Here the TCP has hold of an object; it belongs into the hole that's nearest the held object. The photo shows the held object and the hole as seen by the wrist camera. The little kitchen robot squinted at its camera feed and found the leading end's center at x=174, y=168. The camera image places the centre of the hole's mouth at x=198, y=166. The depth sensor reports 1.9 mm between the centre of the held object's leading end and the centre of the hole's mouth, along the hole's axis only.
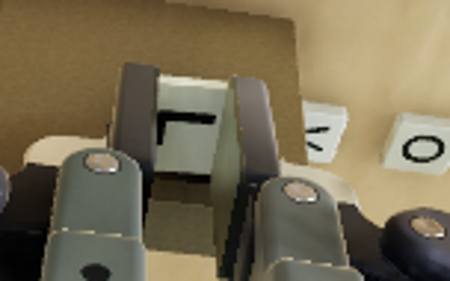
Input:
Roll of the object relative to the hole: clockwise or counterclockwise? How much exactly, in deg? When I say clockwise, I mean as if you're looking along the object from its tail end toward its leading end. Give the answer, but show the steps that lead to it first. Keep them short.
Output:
Across its leading end, its midline runs from x=128, y=165 to x=220, y=171
Matched to the hole, that would run from x=127, y=162 to x=221, y=174
So it's rolled about 7° counterclockwise
=> Counterclockwise, 7°
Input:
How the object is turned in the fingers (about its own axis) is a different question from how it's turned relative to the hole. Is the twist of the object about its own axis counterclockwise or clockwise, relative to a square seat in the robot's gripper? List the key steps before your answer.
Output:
Across its leading end, its midline runs from x=128, y=165 to x=220, y=171
Square in the fingers, that would run from x=127, y=161 to x=221, y=174
So it's rolled about 8° counterclockwise
=> Counterclockwise
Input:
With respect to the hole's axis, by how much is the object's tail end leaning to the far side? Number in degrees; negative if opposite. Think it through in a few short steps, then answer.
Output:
If it were straight, the object would be seen about 43° from end-on
It's seen about 64° from end-on
Its tail end leans 64 - 43 = 21° to the far side, so its leading end points to the near side
=> 21
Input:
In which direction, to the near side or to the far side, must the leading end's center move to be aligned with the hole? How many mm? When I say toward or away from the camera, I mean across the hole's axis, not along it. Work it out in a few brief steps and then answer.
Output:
Leading end at x=174, y=168, hole at x=198, y=166
Gap along the axis ≈ 1.9 mm
Pushed straight in, it lands at x=173, y=174
Its miss has a component of 13.5 px to the near side
Scale that way ≈ 3.64 px/mm
Offset = 13.5 / 3.64 = 3.7 mm
=> Far side, 3.7 mm
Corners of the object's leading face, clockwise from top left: x=127, y=160, x=218, y=167, x=222, y=176, x=129, y=169
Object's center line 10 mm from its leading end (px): x=183, y=122
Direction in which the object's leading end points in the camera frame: [-0.18, 0.89, 0.42]
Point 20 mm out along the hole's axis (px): x=215, y=94
